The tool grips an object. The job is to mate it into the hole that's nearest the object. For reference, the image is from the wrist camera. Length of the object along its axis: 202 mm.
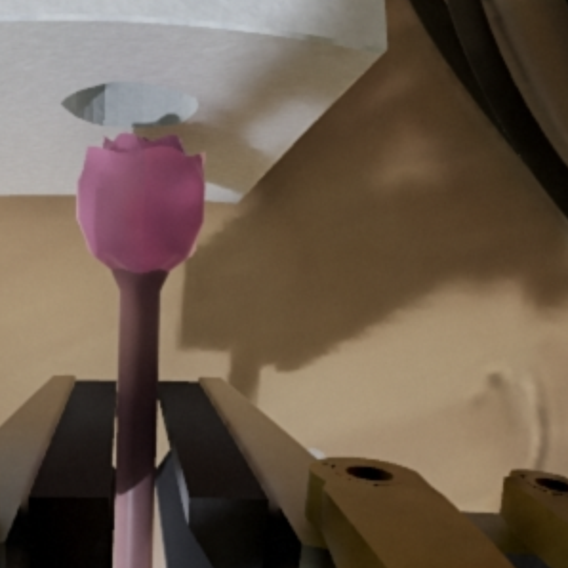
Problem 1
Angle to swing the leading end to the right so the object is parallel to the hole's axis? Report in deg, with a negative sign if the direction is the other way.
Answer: 1
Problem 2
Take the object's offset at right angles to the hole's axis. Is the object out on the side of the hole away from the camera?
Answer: Yes
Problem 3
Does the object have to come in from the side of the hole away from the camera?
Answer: Yes
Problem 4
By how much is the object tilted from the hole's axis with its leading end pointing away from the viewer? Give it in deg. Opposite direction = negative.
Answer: -15
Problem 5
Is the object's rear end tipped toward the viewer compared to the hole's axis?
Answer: No
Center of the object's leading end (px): [143, 135]
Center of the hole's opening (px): [130, 106]
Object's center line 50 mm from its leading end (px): [136, 425]
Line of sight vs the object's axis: 86°
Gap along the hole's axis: 4 mm
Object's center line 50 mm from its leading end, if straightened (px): [133, 442]
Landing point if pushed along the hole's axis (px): [144, 110]
